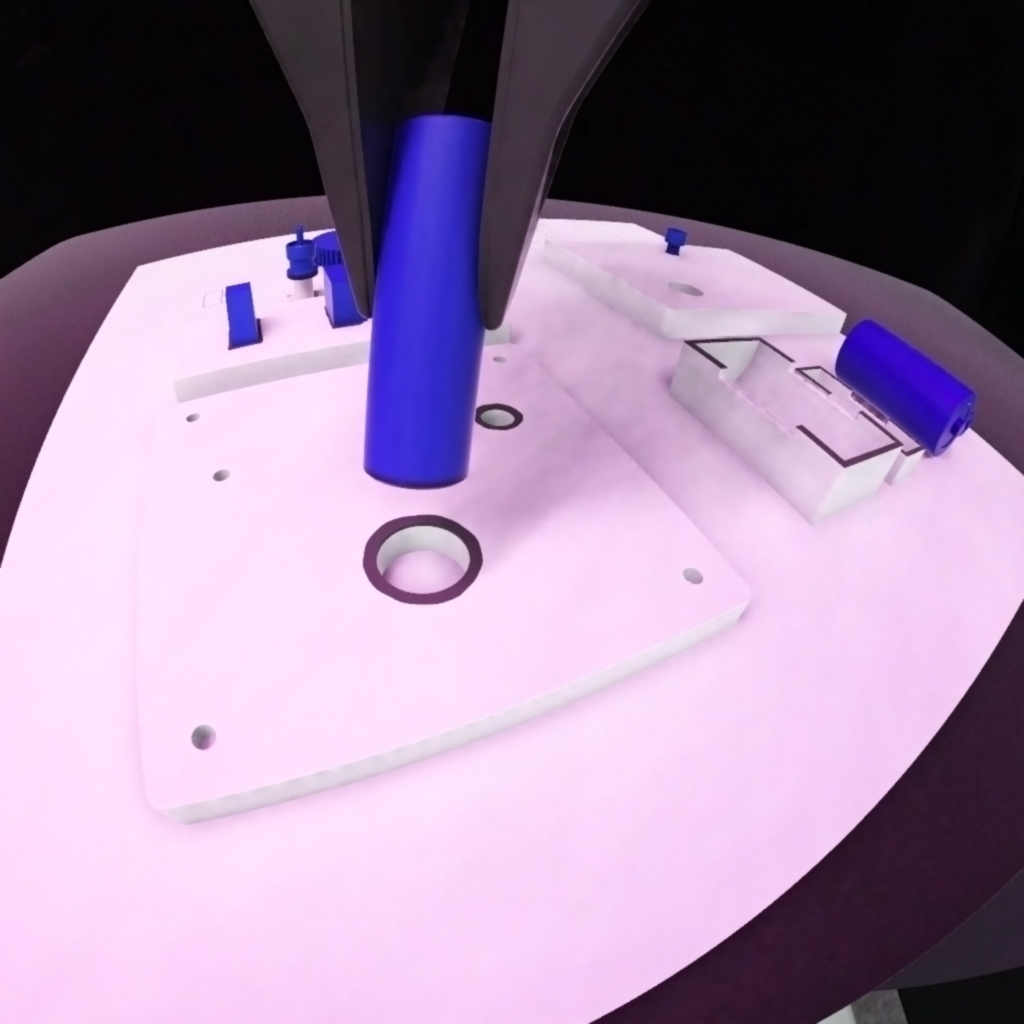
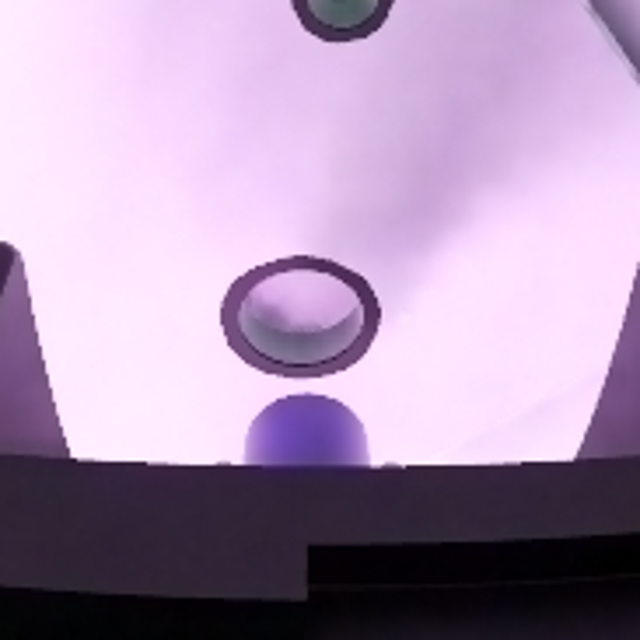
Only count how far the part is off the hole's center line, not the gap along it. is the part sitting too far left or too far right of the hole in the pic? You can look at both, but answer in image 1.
too far left

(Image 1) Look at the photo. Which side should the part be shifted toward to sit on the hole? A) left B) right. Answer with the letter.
B

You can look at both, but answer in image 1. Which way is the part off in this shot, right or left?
It's off to the left.

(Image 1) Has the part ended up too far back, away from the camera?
No

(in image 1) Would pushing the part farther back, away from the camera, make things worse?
No

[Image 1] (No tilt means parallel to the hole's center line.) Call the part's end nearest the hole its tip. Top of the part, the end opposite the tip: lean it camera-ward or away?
Camera-ward

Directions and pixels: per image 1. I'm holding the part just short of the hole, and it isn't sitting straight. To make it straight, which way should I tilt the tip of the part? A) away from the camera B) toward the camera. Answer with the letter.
A

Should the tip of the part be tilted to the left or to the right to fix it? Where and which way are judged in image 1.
The tip should be tilted to the right.

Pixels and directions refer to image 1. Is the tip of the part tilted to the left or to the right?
The tip is tilted to the left.
